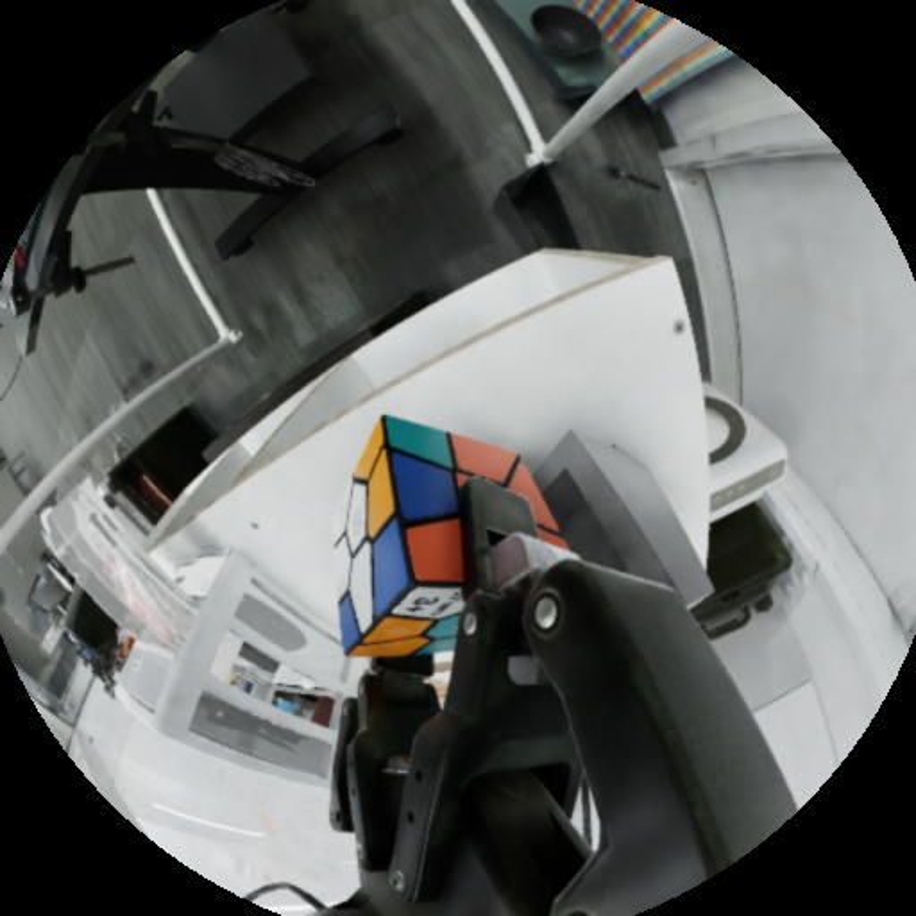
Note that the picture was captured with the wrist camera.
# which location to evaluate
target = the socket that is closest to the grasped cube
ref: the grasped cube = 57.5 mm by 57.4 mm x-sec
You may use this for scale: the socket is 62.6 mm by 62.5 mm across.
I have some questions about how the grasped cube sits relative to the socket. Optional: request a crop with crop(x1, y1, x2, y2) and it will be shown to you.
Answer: crop(260, 360, 670, 770)
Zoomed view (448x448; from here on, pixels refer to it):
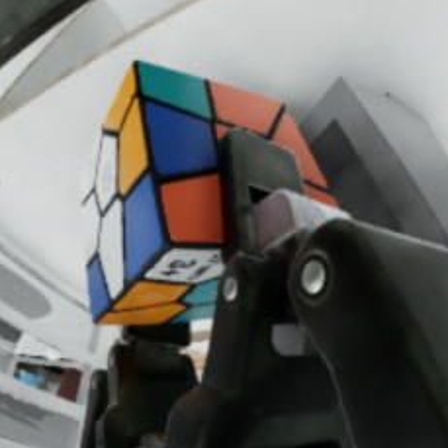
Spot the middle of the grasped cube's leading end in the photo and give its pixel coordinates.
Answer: (265, 212)
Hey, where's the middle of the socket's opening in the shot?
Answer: (317, 229)
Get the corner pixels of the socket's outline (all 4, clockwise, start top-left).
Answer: (334, 117), (417, 256), (295, 330), (249, 207)
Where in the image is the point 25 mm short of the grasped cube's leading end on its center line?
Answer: (206, 208)
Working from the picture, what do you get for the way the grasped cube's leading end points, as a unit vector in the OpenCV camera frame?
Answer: [0.83, 0.21, 0.52]
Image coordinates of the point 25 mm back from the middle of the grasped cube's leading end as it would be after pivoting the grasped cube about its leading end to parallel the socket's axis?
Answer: (206, 209)
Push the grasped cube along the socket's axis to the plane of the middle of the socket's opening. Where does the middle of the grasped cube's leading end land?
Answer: (311, 213)
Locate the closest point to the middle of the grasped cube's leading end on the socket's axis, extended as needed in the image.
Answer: (271, 229)
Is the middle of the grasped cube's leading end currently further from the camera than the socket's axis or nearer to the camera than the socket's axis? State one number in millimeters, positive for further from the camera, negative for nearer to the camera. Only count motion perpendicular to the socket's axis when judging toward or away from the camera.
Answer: +3
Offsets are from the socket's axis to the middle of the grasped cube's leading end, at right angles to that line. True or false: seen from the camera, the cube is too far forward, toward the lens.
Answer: False
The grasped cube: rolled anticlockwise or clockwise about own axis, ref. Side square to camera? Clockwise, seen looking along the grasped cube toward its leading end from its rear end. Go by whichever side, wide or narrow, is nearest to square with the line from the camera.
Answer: anticlockwise
